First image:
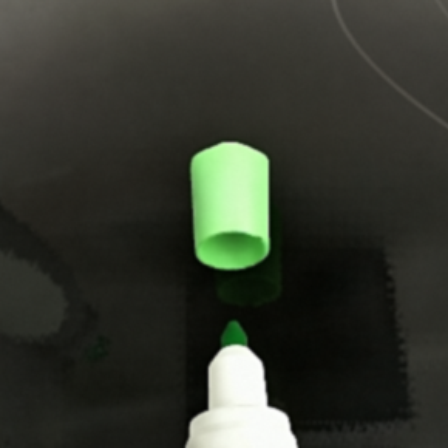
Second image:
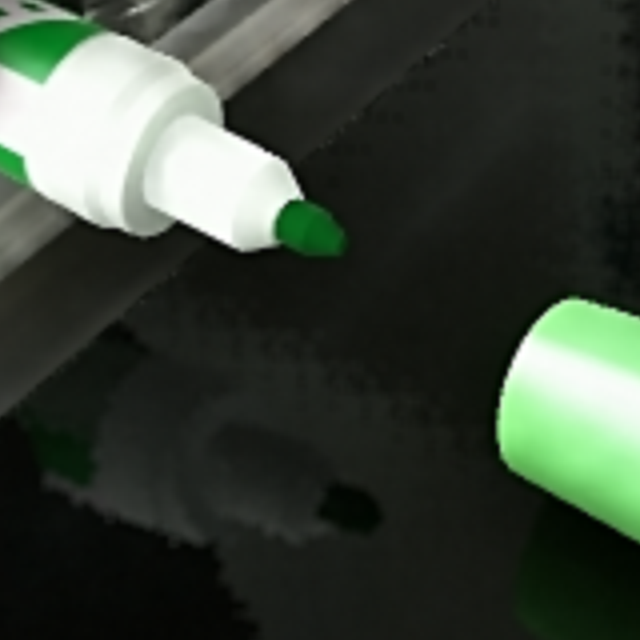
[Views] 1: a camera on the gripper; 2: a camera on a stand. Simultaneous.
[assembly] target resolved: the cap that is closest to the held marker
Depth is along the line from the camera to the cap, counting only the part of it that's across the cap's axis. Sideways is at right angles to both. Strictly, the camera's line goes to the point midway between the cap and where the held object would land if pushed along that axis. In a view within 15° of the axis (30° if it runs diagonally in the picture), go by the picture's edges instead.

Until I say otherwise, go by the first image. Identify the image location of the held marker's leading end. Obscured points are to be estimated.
(233, 322)
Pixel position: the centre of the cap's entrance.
(232, 251)
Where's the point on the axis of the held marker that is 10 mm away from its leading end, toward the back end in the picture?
(236, 373)
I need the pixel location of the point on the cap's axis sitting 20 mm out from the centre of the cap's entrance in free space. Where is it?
(236, 339)
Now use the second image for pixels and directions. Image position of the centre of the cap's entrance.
(549, 386)
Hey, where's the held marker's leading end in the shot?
(343, 246)
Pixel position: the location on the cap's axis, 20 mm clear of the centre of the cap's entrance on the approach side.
(357, 302)
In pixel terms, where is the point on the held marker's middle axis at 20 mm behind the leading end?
(166, 157)
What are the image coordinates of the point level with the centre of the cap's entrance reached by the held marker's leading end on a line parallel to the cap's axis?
(535, 325)
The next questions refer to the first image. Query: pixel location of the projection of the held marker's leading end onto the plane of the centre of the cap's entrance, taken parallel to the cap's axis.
(229, 231)
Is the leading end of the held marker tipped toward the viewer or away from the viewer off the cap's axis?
away
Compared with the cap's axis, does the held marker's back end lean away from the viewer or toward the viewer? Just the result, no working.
toward
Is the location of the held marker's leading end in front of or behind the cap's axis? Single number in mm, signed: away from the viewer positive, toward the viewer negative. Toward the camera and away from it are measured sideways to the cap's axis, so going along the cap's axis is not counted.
-8
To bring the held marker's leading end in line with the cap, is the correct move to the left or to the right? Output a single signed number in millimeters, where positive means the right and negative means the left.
0
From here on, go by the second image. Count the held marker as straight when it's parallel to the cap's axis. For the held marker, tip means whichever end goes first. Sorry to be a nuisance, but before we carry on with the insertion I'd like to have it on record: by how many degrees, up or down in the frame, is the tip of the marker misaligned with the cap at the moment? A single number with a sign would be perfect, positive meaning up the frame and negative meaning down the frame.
-4°
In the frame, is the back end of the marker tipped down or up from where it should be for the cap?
up
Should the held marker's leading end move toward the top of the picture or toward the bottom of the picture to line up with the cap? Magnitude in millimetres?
4 mm down
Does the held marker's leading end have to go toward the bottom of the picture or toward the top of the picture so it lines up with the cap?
down
